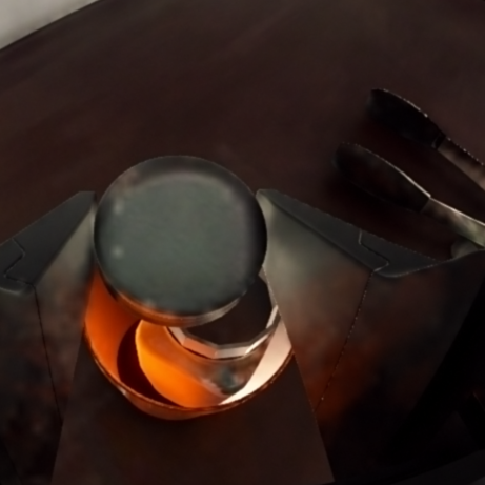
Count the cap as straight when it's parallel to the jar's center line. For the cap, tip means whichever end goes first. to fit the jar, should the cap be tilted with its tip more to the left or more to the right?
right
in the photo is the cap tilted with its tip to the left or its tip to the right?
left
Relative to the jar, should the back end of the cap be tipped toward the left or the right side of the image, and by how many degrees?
Toward the left side, 3 degrees
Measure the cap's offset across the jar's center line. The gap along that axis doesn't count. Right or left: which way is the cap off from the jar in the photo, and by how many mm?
Left, 16 mm
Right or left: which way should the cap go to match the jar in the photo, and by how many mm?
Right, 16 mm
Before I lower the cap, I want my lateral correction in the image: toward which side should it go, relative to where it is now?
The right.
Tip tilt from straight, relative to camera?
8° away from the camera.
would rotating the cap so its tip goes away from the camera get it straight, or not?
no
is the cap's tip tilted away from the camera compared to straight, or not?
yes
